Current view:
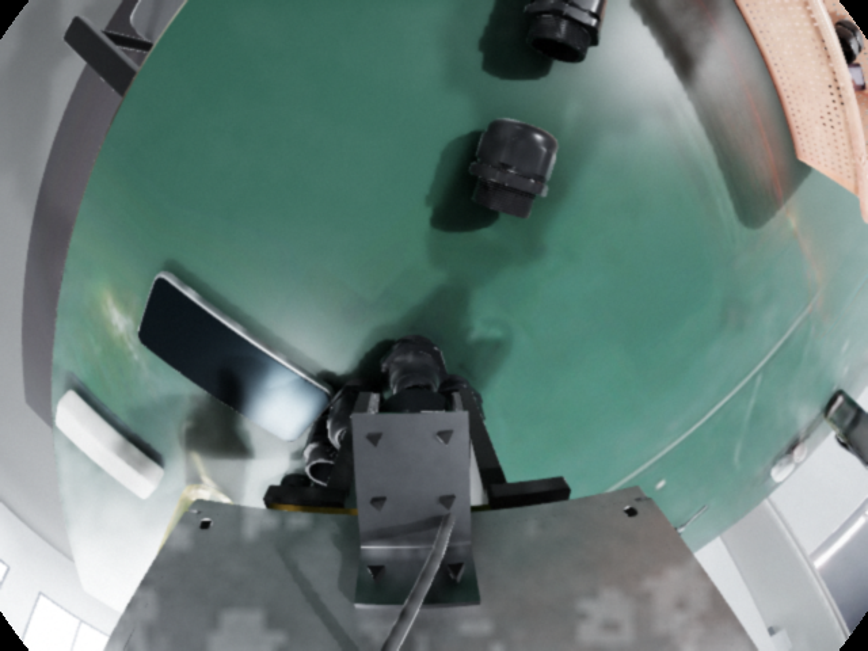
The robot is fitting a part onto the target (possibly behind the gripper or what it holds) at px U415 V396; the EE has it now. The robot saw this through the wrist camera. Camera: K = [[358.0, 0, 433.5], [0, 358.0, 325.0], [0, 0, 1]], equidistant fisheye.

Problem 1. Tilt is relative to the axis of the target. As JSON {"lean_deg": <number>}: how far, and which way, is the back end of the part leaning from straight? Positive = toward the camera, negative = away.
{"lean_deg": -6}

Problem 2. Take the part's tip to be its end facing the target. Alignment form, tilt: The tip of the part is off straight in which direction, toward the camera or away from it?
The tip is off straight by 6° toward the camera.

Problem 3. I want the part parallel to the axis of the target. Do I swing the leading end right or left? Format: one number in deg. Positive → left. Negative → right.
0

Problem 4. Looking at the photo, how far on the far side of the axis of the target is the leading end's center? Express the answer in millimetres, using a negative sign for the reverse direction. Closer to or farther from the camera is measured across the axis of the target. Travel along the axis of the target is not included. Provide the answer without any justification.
-5.4

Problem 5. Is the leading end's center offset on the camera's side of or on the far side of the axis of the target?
camera's side

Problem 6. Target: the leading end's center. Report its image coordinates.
[415, 412]

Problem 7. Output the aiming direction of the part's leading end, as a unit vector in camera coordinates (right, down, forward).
[-0.07, -0.57, 0.82]
